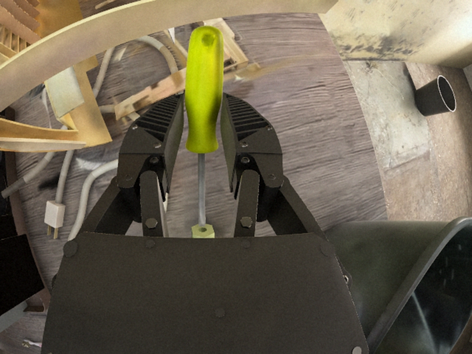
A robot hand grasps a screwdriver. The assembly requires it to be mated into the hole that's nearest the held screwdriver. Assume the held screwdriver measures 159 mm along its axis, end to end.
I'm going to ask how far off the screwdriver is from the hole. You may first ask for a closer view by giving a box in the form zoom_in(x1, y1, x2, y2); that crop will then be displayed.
zoom_in(150, 170, 250, 270)
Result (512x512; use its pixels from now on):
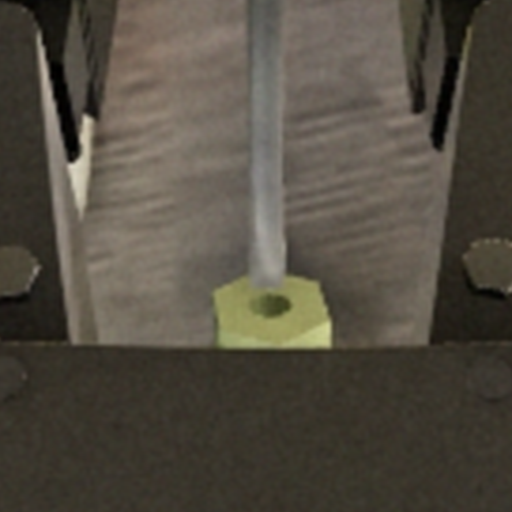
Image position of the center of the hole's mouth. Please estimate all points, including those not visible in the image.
(270, 305)
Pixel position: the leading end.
(267, 287)
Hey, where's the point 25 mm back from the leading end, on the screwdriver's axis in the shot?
(265, 164)
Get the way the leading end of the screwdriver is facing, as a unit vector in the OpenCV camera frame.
[-0.07, 0.91, 0.41]
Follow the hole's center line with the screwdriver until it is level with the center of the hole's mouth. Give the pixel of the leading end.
(267, 294)
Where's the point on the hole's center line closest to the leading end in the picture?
(270, 298)
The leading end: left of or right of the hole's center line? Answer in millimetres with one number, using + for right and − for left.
-0.5
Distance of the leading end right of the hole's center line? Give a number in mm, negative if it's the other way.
-0.5
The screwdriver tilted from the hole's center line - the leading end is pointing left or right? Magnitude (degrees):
0°
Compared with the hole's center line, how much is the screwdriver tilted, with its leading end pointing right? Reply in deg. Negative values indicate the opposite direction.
0
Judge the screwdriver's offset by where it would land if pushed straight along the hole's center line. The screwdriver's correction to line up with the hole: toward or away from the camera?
Toward
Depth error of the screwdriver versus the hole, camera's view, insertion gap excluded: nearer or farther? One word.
farther
